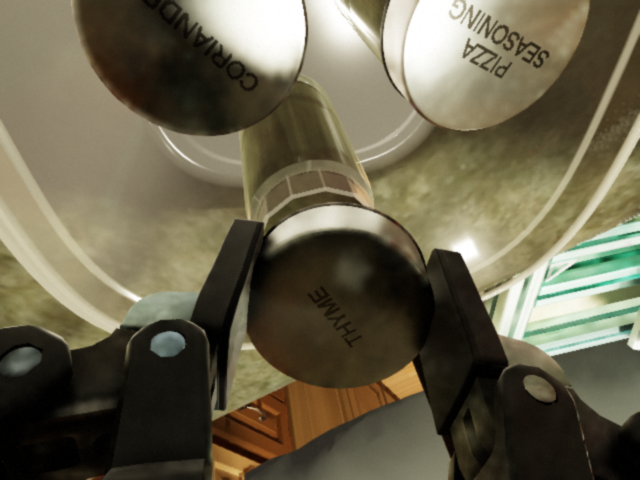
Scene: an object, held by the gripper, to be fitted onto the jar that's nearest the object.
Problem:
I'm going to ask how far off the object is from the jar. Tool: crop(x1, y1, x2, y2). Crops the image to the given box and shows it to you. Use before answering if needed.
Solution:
crop(170, 90, 460, 380)
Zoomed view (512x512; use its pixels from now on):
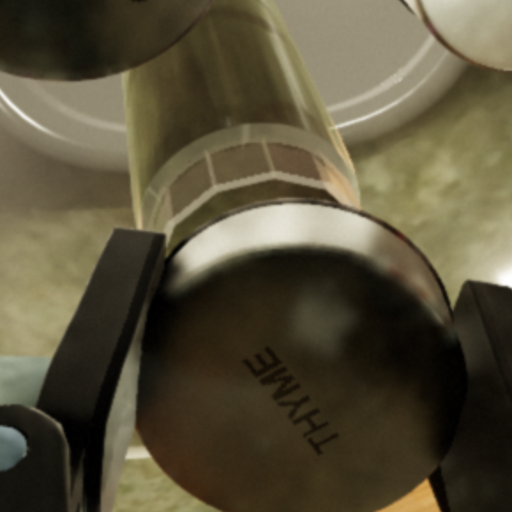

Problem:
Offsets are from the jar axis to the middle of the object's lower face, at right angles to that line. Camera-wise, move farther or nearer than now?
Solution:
Farther

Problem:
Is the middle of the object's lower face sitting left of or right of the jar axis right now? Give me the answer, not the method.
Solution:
right

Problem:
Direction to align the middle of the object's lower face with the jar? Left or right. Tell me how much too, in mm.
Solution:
1.7 mm left

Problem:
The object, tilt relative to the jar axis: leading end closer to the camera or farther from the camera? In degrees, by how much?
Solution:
19 deg farther

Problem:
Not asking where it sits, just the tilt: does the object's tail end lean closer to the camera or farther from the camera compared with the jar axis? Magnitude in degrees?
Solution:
19 deg closer

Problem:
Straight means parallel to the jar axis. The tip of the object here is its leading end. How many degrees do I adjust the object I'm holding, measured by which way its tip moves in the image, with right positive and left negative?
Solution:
-9°

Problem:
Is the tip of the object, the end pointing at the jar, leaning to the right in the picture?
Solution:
Yes
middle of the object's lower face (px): (296, 343)
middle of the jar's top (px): (262, 264)
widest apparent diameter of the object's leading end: 312 px
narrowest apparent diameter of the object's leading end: 269 px
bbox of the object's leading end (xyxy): [141, 197, 453, 465]
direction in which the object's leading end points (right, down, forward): [0.05, -0.42, 0.91]
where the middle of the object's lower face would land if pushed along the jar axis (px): (267, 244)
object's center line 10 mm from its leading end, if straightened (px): (311, 397)
